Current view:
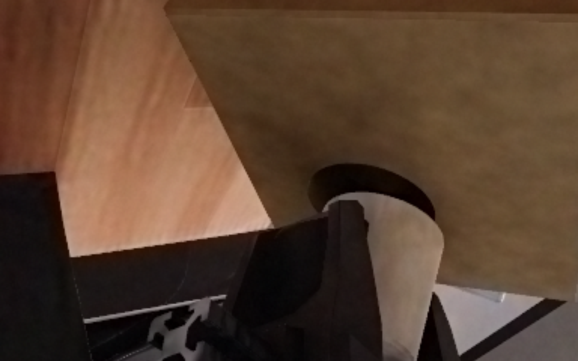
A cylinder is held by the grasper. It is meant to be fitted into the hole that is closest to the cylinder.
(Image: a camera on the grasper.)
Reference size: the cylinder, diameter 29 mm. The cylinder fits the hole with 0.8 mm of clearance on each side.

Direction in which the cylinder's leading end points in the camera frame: [0.26, -0.78, 0.57]
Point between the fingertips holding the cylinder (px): x=359, y=270
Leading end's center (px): x=383, y=227
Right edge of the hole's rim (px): x=433, y=224
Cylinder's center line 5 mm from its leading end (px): x=377, y=245
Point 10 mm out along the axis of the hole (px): x=359, y=241
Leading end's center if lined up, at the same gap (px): x=366, y=218
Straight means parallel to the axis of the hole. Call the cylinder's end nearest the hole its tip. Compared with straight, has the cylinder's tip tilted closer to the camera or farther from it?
Closer to the camera.
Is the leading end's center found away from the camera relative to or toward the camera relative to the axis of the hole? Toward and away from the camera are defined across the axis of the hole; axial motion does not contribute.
Away
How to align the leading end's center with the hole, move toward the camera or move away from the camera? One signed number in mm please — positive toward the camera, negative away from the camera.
1.8
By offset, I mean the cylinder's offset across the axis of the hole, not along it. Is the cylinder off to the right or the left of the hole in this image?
The right
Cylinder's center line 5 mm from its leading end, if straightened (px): x=378, y=245
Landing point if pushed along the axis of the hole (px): x=386, y=214
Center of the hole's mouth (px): x=370, y=205
